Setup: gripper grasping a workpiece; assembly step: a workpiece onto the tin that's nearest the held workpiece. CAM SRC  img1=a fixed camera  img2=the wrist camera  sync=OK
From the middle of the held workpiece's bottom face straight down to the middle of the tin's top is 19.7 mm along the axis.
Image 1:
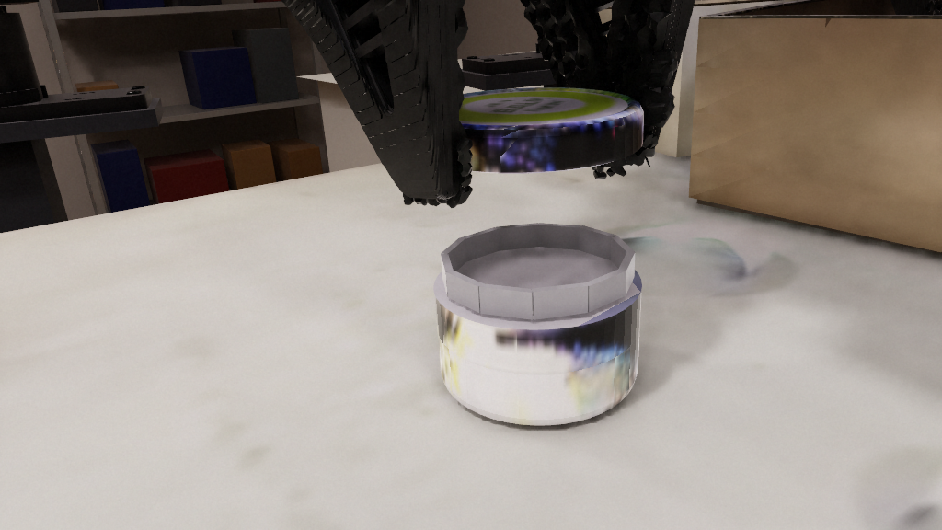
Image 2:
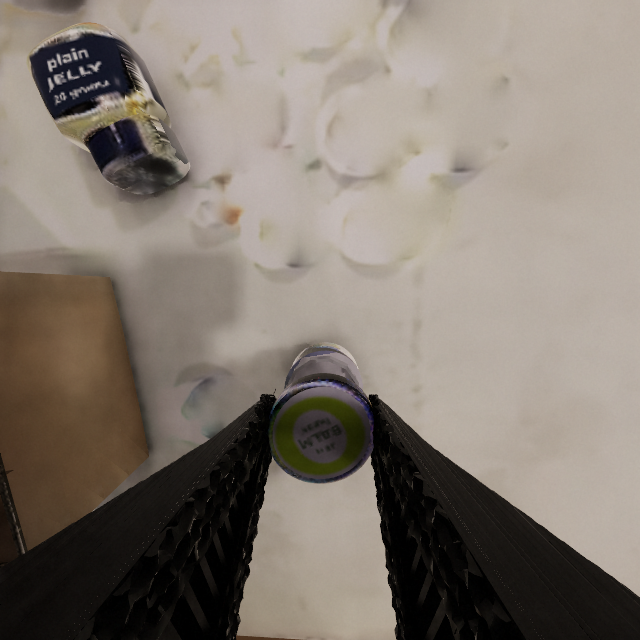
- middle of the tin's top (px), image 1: [536, 252]
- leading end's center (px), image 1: [525, 143]
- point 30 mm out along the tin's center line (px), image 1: [532, 84]
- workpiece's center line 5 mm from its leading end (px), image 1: [525, 115]
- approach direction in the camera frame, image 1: [0.06, 0.93, 0.37]
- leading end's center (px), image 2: [321, 423]
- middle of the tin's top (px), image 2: [322, 394]
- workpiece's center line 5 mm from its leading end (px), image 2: [320, 431]
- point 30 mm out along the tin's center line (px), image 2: [321, 434]
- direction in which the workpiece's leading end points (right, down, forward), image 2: [0.03, -0.12, 0.99]
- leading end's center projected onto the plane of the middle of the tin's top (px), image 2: [322, 399]
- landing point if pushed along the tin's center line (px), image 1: [528, 248]
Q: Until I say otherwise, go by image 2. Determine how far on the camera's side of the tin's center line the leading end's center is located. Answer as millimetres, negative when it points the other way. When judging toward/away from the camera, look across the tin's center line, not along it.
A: -2
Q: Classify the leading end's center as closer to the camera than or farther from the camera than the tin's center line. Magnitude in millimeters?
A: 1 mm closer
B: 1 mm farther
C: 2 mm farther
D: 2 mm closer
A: C
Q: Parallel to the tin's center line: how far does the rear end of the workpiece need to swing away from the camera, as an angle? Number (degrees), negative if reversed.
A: +1
